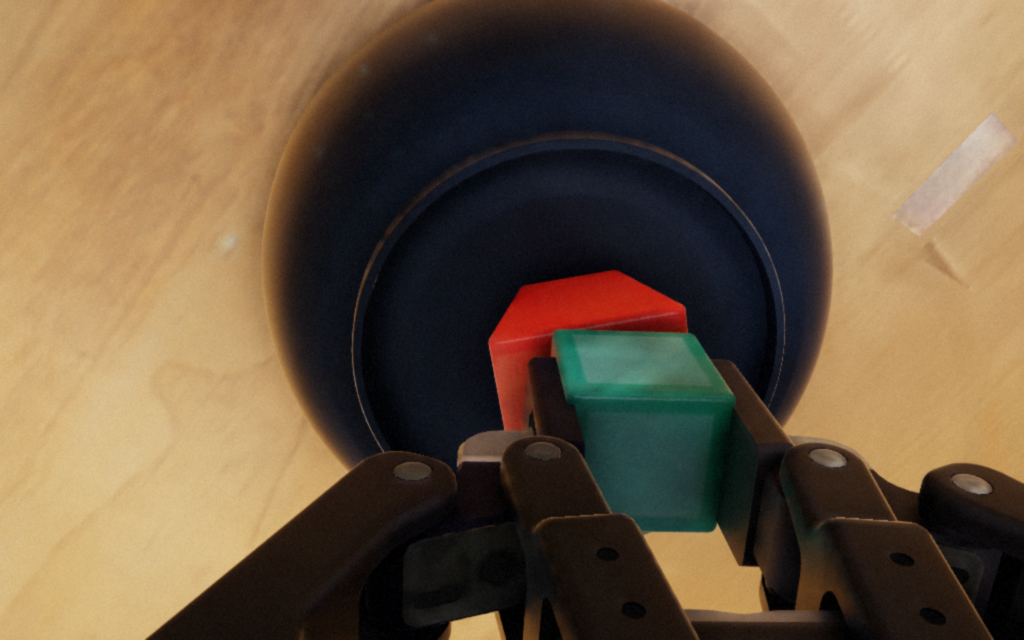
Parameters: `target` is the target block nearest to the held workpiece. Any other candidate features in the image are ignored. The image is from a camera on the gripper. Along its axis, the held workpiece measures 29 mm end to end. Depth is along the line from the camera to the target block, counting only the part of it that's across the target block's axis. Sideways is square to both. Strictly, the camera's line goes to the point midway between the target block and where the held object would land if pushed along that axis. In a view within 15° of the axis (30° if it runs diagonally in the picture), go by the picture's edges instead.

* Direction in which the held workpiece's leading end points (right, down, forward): [-0.05, -0.35, 0.93]
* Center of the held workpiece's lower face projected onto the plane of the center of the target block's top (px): (616, 387)
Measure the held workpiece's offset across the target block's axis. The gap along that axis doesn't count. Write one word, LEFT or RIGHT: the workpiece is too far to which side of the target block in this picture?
RIGHT
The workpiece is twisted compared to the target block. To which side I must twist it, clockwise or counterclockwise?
Counterclockwise
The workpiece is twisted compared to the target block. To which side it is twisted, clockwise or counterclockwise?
Clockwise
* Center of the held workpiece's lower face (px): (617, 392)
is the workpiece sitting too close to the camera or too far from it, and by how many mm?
too close to the camera, 3 mm
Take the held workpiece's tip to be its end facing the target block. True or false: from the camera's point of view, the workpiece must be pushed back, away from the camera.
True
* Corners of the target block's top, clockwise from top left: (487, 340), (686, 305), (702, 471), (518, 503)
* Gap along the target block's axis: 2 mm
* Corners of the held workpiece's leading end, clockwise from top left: (552, 327), (695, 331), (679, 453), (543, 450)
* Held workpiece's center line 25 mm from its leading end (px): (640, 453)
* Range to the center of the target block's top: 18.1 cm
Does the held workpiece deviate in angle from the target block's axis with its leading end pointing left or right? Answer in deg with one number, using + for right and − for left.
0.7
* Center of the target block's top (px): (599, 408)
